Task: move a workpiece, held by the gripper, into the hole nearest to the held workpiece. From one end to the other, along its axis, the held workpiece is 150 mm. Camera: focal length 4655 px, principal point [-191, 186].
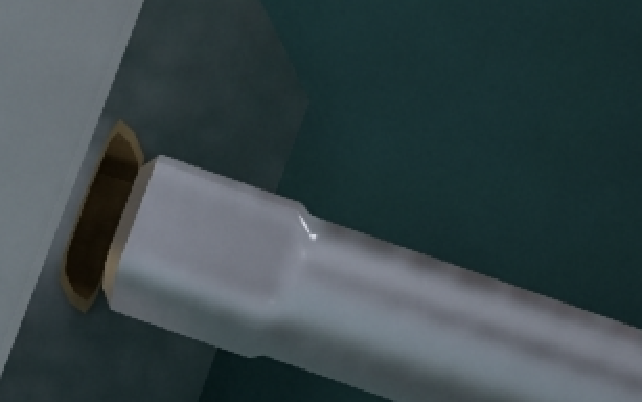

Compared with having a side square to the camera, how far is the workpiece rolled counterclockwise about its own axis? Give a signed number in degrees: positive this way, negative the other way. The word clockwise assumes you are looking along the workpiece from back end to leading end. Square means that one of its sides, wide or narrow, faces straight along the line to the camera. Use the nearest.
-17
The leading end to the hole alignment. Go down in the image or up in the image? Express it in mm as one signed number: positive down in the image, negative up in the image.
-0.3
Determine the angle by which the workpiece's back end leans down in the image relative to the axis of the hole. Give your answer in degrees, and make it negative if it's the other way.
1
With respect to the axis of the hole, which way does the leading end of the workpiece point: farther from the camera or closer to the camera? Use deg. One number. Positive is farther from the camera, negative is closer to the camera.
-11
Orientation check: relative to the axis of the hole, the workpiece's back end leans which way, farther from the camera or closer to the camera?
Farther
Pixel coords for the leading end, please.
[121, 227]
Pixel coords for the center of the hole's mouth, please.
[102, 217]
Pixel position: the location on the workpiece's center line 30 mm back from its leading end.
[543, 374]
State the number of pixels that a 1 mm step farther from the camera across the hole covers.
3.8
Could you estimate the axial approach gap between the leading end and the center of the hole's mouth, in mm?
1.4 mm
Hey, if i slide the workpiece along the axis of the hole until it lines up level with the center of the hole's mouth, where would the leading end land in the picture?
[102, 221]
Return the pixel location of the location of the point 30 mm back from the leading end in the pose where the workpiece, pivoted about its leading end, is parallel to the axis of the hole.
[540, 362]
